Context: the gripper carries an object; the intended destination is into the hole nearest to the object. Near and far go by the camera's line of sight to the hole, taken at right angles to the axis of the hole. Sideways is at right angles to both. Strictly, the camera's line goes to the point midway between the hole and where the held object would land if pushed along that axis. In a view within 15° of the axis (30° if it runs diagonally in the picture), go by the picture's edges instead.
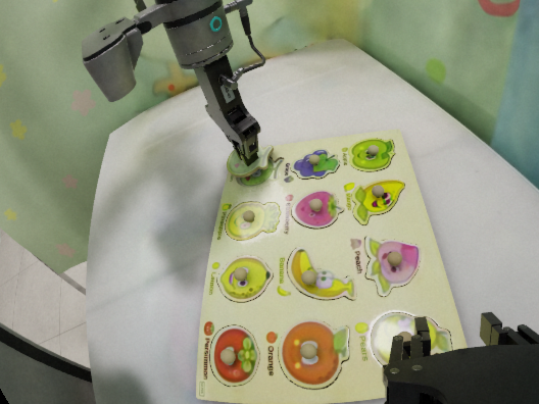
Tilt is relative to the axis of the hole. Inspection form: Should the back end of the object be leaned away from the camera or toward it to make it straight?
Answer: The back end should be leaned 4.9° away from the camera.
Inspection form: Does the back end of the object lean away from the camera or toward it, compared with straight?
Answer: The back end leans 4.9° toward the camera.
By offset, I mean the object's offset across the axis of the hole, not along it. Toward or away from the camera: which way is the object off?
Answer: Away from the camera
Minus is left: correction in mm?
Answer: 6 mm
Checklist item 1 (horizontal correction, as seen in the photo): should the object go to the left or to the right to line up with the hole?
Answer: Right
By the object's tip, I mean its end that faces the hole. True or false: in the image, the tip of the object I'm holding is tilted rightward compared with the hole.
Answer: True
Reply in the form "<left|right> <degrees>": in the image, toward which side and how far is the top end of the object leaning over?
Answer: left 2.4
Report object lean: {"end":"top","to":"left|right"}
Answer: {"end":"top","to":"left"}
